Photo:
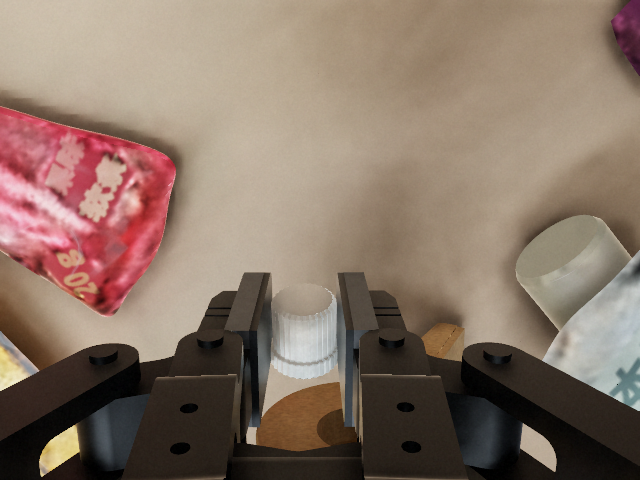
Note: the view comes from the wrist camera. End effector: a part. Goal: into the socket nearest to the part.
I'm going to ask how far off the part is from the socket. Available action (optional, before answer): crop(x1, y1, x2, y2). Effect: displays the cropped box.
crop(200, 180, 500, 480)
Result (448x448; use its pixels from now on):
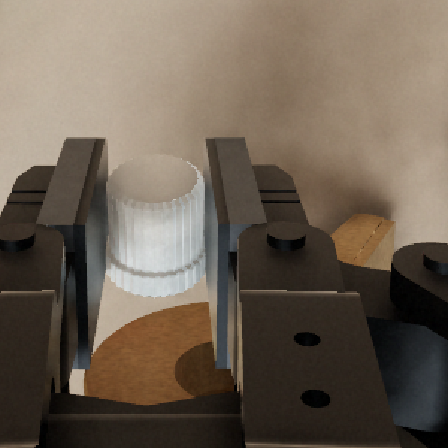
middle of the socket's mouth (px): [234, 370]
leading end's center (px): [156, 264]
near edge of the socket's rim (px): [237, 406]
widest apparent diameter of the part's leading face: 105 px
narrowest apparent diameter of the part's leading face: 68 px
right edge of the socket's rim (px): [295, 371]
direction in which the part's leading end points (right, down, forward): [-0.01, 0.88, 0.48]
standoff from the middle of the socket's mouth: 23 mm
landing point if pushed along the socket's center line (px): [158, 381]
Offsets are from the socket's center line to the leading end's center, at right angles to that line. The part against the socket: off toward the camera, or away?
toward the camera
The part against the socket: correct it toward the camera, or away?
away
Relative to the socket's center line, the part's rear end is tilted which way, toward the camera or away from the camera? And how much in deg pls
toward, 13.6°
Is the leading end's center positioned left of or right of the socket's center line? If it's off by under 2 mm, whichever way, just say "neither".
left
